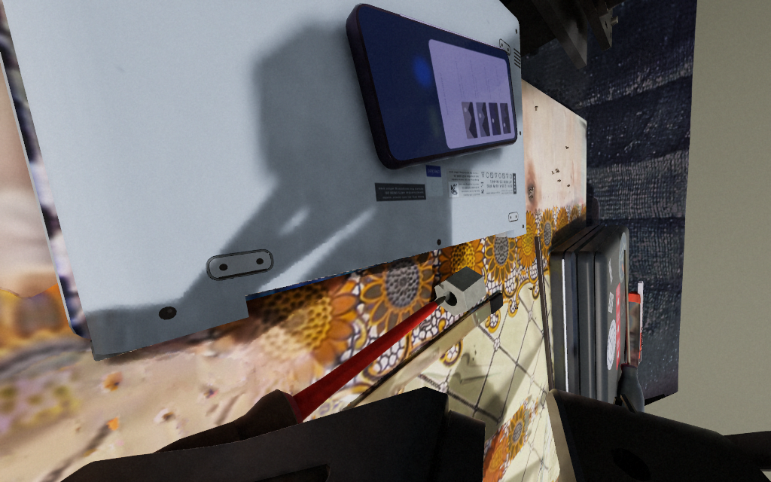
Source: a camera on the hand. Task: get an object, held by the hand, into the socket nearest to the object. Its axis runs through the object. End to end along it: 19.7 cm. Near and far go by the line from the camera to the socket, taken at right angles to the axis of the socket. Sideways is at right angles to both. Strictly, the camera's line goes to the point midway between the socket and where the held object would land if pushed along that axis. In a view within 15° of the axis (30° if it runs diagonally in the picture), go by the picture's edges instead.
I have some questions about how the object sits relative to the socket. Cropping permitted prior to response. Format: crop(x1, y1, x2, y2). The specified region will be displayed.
crop(370, 250, 470, 350)
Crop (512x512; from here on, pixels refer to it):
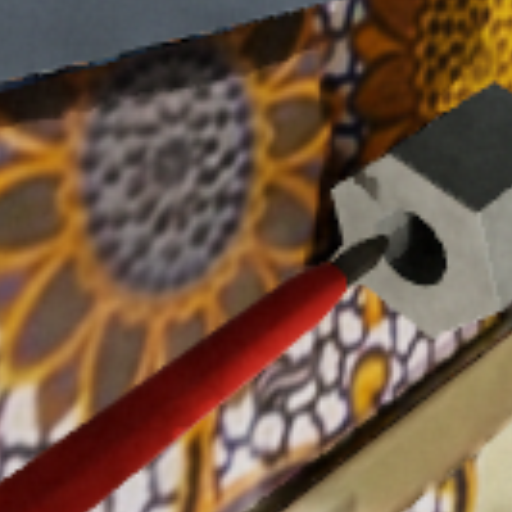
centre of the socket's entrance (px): (409, 247)
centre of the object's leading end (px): (387, 238)
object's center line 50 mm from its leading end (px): (143, 409)
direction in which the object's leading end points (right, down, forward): [0.69, -0.19, 0.69]
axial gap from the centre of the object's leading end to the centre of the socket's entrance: 4.5 mm
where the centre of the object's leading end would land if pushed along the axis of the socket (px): (406, 224)
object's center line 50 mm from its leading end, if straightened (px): (113, 440)
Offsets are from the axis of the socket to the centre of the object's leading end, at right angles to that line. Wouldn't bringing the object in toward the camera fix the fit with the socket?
No
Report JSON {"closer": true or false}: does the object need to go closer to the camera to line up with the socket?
{"closer": false}
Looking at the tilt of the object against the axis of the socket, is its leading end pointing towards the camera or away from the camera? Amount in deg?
away, 10°
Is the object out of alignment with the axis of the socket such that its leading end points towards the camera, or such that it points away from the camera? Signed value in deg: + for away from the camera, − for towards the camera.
10
